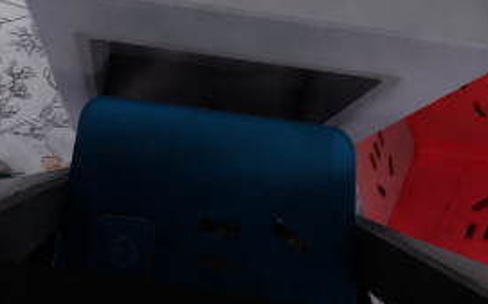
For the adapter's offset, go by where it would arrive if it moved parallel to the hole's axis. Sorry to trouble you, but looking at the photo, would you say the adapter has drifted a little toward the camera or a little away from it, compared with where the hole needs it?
away

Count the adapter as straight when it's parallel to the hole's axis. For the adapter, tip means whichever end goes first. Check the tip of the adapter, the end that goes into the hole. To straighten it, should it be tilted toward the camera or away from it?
Away from it

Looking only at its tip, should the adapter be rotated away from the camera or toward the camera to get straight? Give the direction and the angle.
Away from the camera, 8°

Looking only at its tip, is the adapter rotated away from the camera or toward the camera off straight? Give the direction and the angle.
Toward the camera, 8°

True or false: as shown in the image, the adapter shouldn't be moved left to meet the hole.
True

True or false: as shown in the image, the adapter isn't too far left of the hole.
False
